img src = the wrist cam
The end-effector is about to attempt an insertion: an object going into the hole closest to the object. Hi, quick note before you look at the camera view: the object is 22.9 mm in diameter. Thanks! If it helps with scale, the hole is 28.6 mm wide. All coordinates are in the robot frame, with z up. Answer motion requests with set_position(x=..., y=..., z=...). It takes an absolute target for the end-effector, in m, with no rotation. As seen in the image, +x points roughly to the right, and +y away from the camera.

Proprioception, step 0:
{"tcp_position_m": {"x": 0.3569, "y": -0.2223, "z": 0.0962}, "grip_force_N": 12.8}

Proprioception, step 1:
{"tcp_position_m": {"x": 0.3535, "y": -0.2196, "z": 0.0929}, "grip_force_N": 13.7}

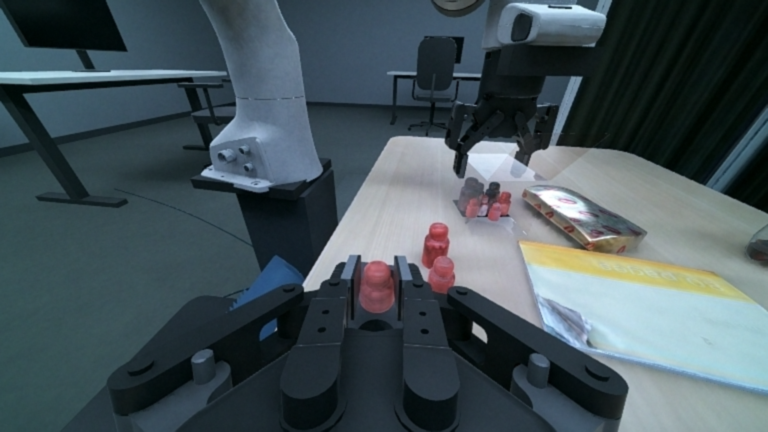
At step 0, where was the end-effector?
{"x": 0.3569, "y": -0.2223, "z": 0.0962}
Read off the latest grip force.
13.7 N
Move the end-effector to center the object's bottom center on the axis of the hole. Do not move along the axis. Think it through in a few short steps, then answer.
Now at {"x": 0.3535, "y": -0.2196, "z": 0.0929}
Move by {"x": 0.0013, "y": -0.0106, "z": 0.0000}
x: 0.3535 + 0.0013 = 0.3548
y: -0.2196 - 0.0106 = -0.2302
z: 0.0929 + 0.0000 = 0.0929
=> set_position(x=0.3548, y=-0.2302, z=0.0929)
